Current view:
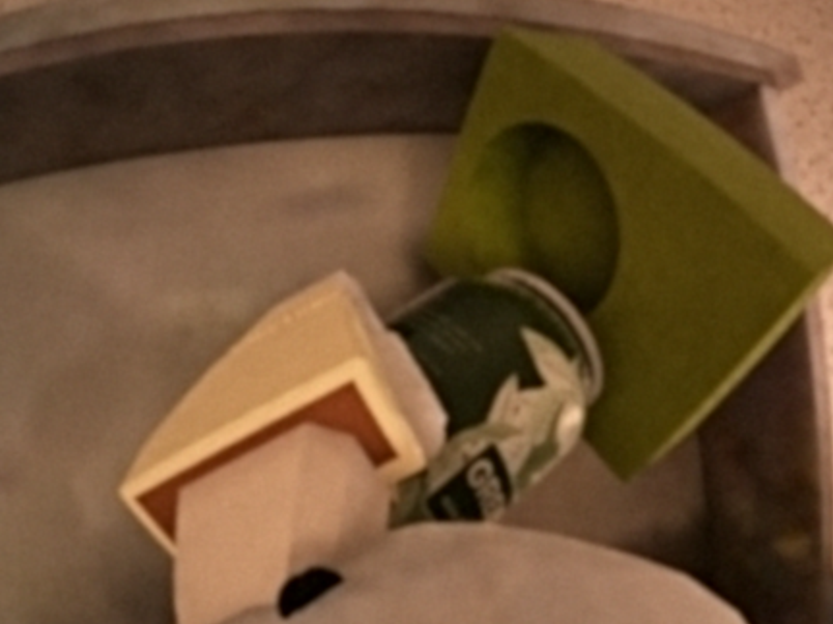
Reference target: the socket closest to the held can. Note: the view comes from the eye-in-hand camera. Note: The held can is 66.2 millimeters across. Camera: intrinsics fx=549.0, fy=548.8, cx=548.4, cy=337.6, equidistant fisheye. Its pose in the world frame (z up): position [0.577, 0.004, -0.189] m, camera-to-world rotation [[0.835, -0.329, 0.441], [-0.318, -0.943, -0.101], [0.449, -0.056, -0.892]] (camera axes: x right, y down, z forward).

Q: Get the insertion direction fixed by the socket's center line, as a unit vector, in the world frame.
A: [0.96, 0.00, -0.27]
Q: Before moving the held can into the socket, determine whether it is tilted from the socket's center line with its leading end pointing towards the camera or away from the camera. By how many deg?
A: Towards, 6°
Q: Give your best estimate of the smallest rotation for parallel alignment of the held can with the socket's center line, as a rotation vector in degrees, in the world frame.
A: [-4, 6, -13]
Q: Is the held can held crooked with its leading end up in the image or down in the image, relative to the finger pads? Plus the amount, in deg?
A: 0°
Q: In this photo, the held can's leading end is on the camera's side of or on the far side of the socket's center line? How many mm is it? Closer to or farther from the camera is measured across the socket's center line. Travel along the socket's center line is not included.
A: Far side, 7.8 mm
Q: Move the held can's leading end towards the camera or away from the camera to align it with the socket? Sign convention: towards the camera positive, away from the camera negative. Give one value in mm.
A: +7.8
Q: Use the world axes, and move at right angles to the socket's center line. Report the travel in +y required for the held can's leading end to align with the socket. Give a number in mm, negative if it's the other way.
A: +36.5
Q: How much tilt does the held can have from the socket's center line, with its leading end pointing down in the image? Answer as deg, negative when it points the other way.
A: -13
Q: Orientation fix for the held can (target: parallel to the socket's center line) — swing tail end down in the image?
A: No
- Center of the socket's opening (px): [534, 226]
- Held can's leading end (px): [537, 341]
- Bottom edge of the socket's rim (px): [567, 325]
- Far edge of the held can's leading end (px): [494, 347]
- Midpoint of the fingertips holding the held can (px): [401, 419]
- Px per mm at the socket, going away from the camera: 2.1
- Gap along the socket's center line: 8.1 mm
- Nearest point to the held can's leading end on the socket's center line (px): [516, 230]
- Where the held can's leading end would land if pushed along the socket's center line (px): [553, 333]
